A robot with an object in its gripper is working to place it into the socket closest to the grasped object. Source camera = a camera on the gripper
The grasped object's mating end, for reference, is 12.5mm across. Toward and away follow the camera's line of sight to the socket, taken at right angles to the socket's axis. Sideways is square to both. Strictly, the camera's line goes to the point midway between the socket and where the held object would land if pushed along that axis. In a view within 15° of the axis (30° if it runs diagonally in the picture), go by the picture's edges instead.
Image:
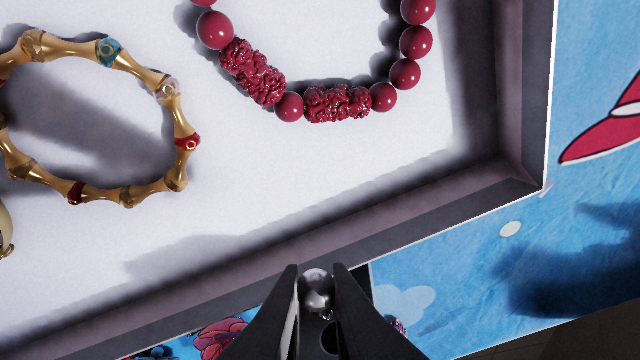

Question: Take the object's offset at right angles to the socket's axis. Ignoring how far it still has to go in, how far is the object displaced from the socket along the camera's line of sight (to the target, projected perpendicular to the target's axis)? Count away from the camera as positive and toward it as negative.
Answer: -9.7 mm

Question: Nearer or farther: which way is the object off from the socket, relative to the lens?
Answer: Nearer

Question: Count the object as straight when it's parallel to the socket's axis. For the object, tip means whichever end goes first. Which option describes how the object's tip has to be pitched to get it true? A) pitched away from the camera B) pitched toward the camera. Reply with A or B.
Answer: A

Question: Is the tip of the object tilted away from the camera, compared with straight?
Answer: No

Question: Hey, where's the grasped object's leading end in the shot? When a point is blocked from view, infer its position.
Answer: (328, 319)

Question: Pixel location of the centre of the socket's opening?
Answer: (337, 337)

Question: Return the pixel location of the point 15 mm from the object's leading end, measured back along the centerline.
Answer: (317, 292)

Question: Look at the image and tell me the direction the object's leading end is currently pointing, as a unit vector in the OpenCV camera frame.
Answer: [0.26, 0.82, 0.51]

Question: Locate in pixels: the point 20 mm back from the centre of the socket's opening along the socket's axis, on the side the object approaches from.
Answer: (326, 310)

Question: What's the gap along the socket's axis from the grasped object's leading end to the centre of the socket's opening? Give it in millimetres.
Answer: 28.8 mm

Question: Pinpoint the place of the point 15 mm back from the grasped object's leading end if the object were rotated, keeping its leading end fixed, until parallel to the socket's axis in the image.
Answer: (317, 294)

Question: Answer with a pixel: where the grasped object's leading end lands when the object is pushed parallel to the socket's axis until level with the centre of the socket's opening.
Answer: (345, 358)
